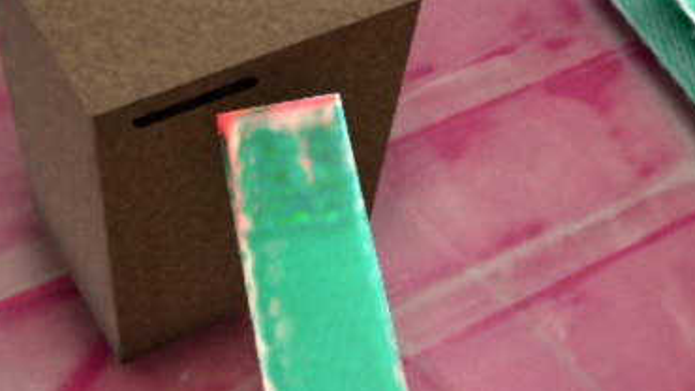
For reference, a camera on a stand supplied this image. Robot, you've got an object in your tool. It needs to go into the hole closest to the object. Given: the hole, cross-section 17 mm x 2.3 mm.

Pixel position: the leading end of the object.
(277, 105)
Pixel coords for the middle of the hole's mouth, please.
(196, 102)
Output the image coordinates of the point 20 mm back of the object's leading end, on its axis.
(310, 240)
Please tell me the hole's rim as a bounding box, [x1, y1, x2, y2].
[132, 77, 258, 127]
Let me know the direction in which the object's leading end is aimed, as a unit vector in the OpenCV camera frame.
[-0.25, -0.87, 0.43]
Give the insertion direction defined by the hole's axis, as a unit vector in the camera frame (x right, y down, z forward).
[-0.53, -0.79, 0.30]
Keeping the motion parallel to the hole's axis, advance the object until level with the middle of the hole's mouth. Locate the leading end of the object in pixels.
(258, 76)
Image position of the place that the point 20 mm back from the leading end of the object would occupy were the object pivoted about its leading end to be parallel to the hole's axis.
(360, 229)
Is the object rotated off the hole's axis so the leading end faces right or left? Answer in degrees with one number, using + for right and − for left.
16
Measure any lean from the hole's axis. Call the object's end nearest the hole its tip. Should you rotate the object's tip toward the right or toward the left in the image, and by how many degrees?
Toward the left, 16°
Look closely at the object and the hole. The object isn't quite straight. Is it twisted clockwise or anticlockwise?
anticlockwise
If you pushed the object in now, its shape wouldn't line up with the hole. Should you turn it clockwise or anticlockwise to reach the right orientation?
Turn it clockwise.
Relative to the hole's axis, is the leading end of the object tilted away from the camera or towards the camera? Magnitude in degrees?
8° away
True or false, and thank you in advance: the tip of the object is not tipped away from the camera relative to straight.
False
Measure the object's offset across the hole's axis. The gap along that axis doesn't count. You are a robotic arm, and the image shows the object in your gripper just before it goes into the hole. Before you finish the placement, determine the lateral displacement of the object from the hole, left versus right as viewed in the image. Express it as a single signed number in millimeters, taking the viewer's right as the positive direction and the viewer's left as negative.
+8.2 mm
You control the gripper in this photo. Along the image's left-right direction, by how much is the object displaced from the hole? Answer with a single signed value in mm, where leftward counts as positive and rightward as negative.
-8.2 mm
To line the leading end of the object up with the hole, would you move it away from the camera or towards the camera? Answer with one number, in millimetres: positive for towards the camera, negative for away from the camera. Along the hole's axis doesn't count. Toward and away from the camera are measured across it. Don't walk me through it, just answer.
2.5
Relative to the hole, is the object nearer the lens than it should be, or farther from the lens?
Farther
